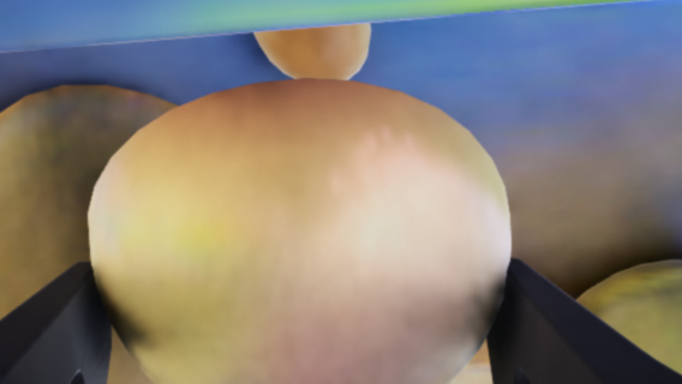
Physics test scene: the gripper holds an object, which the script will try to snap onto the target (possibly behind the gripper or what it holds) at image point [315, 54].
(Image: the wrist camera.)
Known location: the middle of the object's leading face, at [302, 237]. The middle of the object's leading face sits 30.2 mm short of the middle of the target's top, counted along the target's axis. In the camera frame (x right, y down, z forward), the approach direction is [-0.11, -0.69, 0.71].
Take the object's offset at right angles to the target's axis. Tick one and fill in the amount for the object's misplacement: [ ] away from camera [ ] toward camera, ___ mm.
Away from camera, 7 mm
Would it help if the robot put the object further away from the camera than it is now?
No
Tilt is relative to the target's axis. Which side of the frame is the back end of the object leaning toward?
Left
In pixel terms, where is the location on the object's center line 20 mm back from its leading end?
[305, 367]
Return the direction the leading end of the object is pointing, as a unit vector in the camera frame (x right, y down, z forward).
[-0.02, -0.71, 0.70]
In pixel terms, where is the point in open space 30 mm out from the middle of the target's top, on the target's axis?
[341, 193]
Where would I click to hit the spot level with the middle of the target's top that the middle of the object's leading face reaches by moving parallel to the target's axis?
[283, 94]
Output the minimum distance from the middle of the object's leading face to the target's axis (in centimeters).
0.9 cm
